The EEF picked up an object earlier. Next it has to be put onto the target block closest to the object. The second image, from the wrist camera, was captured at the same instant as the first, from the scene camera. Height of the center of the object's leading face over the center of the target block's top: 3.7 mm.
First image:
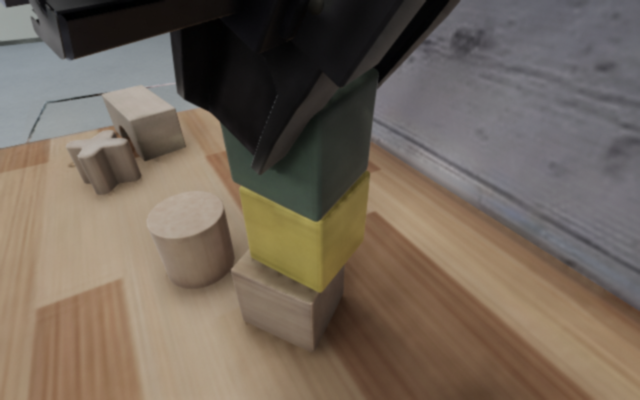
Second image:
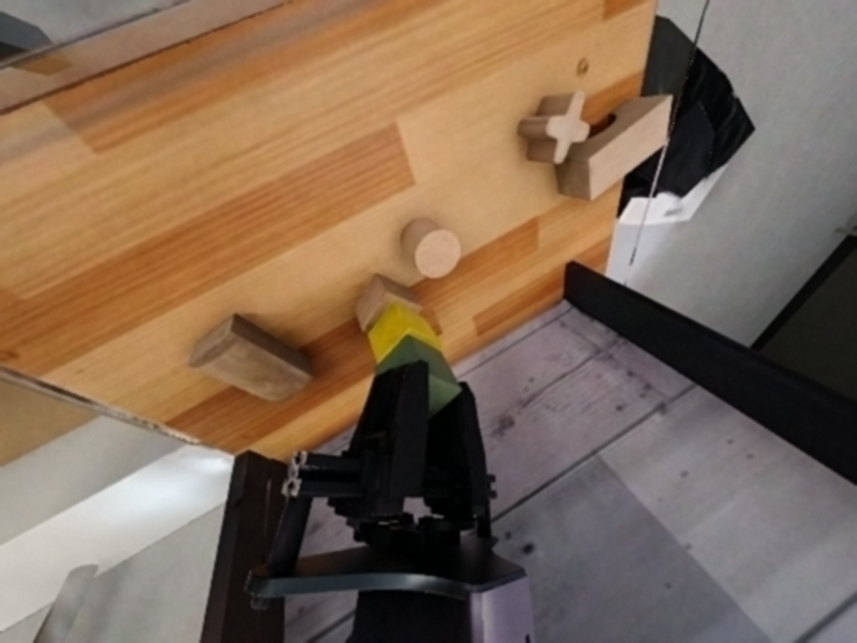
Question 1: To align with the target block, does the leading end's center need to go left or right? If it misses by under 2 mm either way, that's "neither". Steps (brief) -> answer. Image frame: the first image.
Leading end at (301, 174), target block at (306, 178)
Gap along the axis ≈ 3.7 mm
Pushed straight on, it lands at (302, 185)
Its miss has a component of 4.2 px left
Scale that way ≈ 3.52 px/mm
Offset = 4.2 / 3.52 = 1.2 mm
Answer: neither
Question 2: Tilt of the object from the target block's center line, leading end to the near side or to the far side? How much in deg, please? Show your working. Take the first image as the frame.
If it were straight, the object would be seen about 57° from end-on
It's seen about 53° from end-on
Its back end leans 57 - 53 = 4° to the near side, so its leading end points to the far side
Answer: Far side, 4°
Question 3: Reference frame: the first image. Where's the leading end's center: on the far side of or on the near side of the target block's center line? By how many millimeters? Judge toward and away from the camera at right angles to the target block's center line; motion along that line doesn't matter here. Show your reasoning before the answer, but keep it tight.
The first image: leading end at (301, 174), target block at (306, 178)
The second image: leading end at (408, 360), target block at (412, 356)
Let g be the gap along the axis, d the offset away from the first image's camera, and s the offset to the right in the first image
s ≈ -1.2 mm
In the first image it looks 1.1 mm out along the axis: 0.83 g + 0.55 d = 1.1
In the second image it looks -2.8 mm across the axis (right is positive): 0.91 d - 0.42 s = -2.8
Solving: g = 3.7 mm, d = -3.6 mm
Answer: Near side, 3.6 mm
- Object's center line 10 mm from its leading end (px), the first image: (301, 143)
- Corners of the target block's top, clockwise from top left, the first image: (236, 186), (295, 146), (372, 170), (321, 222)
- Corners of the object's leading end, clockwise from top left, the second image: (407, 332), (442, 351), (409, 383), (372, 369)
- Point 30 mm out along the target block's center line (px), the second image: (433, 397)
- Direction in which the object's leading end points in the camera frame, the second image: [-0.31, -0.58, 0.76]
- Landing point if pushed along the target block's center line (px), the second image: (406, 355)
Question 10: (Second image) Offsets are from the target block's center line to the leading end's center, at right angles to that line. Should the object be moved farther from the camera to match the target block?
Yes
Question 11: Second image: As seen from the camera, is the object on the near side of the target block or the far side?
near
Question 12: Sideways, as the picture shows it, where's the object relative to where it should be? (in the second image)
Too far left
